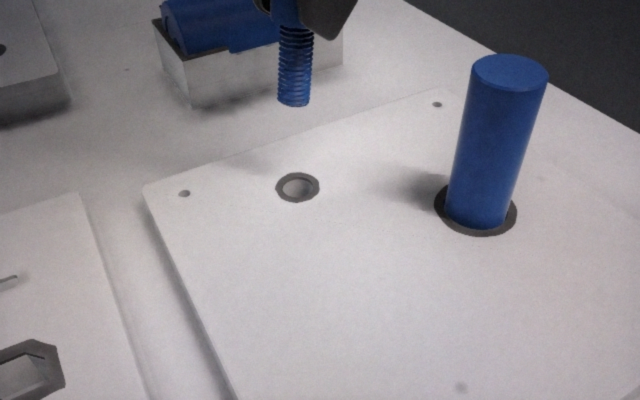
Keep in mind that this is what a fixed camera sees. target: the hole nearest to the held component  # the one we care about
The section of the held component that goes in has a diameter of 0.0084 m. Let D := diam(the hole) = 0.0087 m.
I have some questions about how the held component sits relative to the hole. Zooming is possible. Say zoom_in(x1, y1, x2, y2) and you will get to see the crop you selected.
zoom_in(130, 0, 400, 270)
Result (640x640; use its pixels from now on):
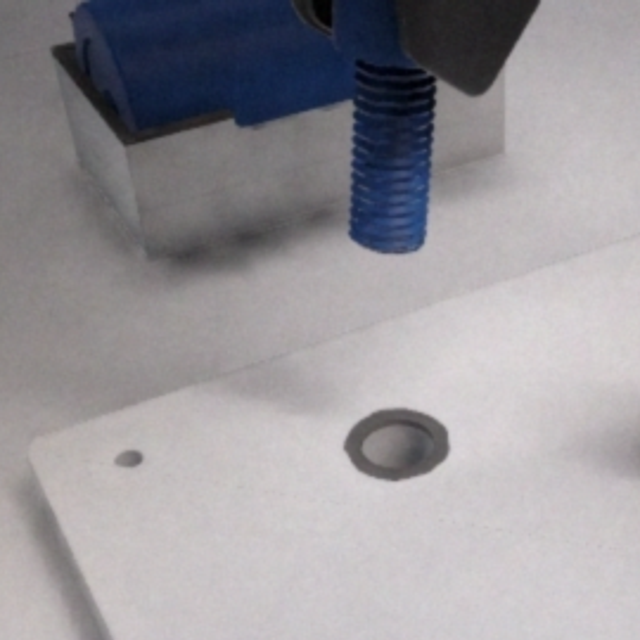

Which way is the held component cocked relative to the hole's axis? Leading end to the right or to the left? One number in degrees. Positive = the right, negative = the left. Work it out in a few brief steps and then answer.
Leading end at x=387, y=239
20 mm back along its center line: x=399, y=50
If it were straight, that would be at x=376, y=59
The difference has a component of 23.9 px to the right
At about 10.32 px/mm, that's 23.9 / 10.32 = 2.3 mm
Its top leans asin(2.3 / 20) = 7° that way, so its leading end points to the left
Answer: -7

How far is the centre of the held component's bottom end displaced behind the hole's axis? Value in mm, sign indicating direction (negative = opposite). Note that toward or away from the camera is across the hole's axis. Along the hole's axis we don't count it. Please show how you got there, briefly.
Leading end at x=387, y=239, hole at x=397, y=443
Gap along the axis ≈ 26.4 mm
Pushed straight in, it lands at x=398, y=427
Its miss has a component of 16.0 px away from the viewer
Scale that way ≈ 5.41 px/mm
Offset = 16.0 / 5.41 = 3.0 mm
Answer: 3.0

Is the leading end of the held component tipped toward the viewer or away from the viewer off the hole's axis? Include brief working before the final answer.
If it were straight, the held component would be seen about 58° from end-on
It's seen about 66° from end-on
Its top leans 66 - 58 = 8° away from the viewer, so its leading end points toward the viewer
Answer: Toward
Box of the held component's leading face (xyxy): [348, 223, 425, 256]
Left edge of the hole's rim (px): x=360, y=445
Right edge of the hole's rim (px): x=434, y=440
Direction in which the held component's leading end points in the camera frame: [-0.09, 0.81, 0.57]
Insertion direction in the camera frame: [0.02, 0.73, 0.68]
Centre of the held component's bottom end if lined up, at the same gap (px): x=385, y=254
